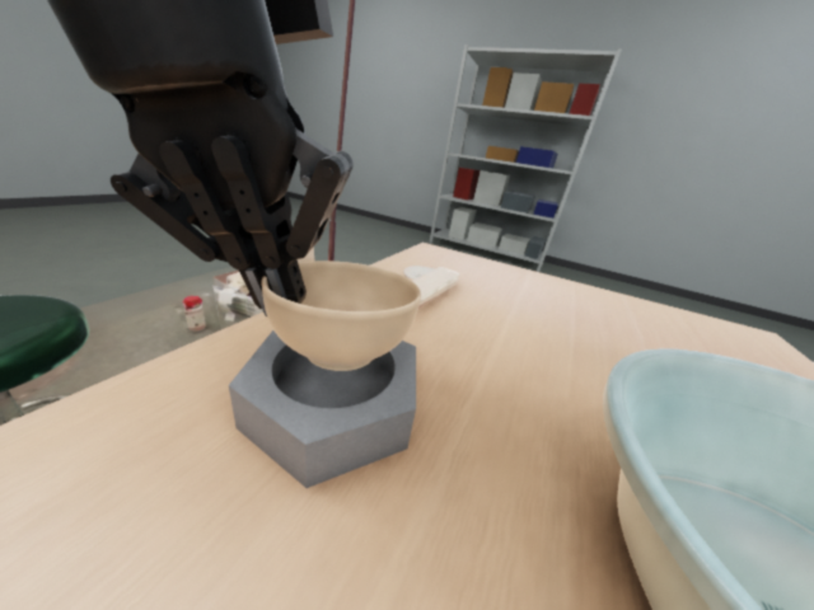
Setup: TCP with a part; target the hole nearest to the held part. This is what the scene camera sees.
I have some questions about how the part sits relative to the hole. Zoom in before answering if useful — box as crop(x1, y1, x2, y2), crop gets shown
crop(230, 220, 460, 450)
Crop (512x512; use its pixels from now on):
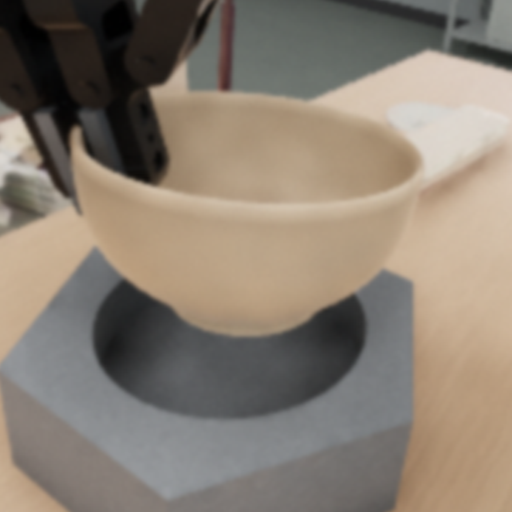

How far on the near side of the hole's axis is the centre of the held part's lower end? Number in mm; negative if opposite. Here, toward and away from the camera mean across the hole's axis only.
-9.3

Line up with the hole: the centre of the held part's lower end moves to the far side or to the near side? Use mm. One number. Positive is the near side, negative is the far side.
9.3
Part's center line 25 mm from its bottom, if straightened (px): (249, 226)
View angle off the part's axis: 59°

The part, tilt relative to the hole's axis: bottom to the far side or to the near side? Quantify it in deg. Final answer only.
6° to the near side

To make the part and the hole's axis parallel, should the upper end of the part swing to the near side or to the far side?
Near side

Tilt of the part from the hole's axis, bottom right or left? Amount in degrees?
1° left
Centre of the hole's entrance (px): (236, 317)

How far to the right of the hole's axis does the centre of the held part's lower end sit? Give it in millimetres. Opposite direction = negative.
2.8

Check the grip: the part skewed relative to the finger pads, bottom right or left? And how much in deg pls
12° left
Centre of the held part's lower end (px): (246, 292)
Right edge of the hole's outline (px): (365, 317)
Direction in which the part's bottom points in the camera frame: [-0.15, 0.92, 0.36]
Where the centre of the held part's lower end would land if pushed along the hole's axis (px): (246, 298)
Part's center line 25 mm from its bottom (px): (251, 222)
